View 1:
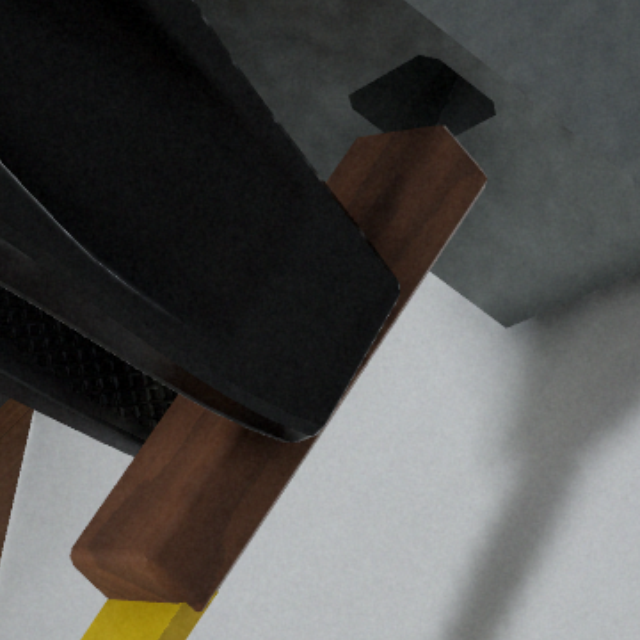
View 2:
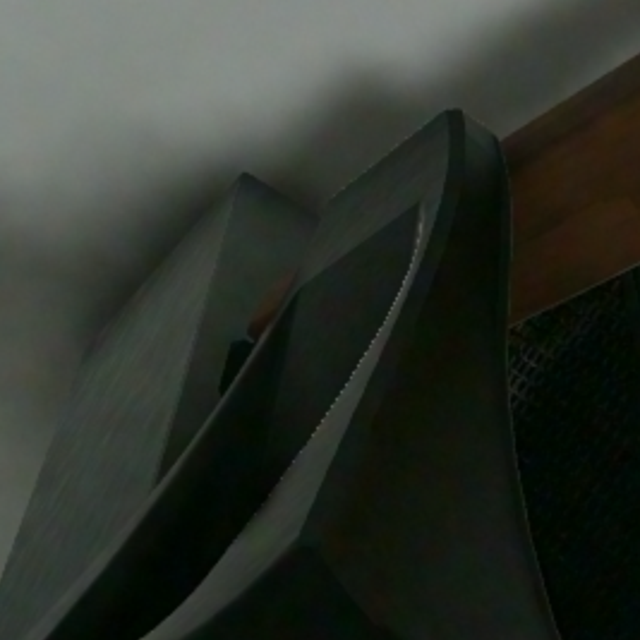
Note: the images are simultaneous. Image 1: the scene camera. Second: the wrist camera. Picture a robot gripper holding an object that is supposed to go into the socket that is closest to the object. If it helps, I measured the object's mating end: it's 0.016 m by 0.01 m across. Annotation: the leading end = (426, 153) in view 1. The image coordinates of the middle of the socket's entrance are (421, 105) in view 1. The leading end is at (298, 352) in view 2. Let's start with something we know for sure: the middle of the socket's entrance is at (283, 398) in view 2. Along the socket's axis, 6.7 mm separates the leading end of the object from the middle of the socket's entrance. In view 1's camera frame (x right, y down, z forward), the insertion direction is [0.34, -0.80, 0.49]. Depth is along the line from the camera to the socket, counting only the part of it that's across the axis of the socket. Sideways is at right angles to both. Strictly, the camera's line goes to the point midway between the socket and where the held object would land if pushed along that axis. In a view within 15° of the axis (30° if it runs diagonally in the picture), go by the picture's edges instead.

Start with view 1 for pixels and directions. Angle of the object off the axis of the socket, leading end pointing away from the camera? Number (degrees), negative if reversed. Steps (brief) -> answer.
If it were straight, the object would be seen about 57° from end-on
It's seen about 61° from end-on
Its rear end leans 61 - 57 = 4° further from the camera, so its leading end points nearer to the camera
So: -4

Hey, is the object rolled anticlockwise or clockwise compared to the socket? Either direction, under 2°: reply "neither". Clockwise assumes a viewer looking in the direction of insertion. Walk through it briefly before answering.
Across its leading end, its midline runs from (400, 122) to (453, 183)
Matched to the socket, that would run from (395, 123) to (457, 182)
So it's rolled about 10° clockwise
So: clockwise

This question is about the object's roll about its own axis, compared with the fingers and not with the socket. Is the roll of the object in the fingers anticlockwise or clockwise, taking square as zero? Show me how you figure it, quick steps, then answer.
Across its leading end, its midline runs from (400, 122) to (453, 183)
Square in the fingers, that would run from (394, 123) to (458, 182)
So it's rolled about 12° clockwise
So: clockwise

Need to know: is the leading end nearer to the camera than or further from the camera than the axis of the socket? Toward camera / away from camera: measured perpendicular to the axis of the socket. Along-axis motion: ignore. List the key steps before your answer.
View 1: leading end at (426, 153), socket at (421, 105)
View 2: leading end at (298, 352), socket at (283, 398)
Let g be the gap along the axis, d the offset away from view 1's camera, and s the offset to the right in view 1
s ≈ 2.8 mm
In view 1 it looks 4.7 mm out along the axis: 0.83 g + 0.56 d = 4.7
In view 2 it looks -3.1 mm across the axis (down is positive): 0.63 d - 0.77 s = -3.1
Solving: g = 6.7 mm, d = -1.5 mm
So: nearer

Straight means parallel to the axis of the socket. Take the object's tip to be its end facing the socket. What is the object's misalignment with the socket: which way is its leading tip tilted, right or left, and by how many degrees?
Right, 9 degrees

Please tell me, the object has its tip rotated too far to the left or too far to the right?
Too far to the right.

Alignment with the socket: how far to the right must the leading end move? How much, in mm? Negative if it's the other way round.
-2.8

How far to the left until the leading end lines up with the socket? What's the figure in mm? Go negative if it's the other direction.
2.8

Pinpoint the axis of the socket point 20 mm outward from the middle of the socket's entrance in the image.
(359, 242)

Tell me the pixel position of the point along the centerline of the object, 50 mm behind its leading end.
(191, 498)

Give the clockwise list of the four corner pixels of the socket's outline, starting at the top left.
(340, 99), (427, 49), (504, 110), (415, 157)

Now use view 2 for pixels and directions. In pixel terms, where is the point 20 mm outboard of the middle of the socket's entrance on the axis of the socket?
(377, 317)

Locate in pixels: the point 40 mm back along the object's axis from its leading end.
(544, 215)

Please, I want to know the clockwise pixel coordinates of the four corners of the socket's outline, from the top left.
(233, 332), (346, 396), (333, 466), (215, 401)

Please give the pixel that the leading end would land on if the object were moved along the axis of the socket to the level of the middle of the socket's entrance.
(269, 378)

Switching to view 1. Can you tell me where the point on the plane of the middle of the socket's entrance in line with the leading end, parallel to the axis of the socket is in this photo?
(446, 107)
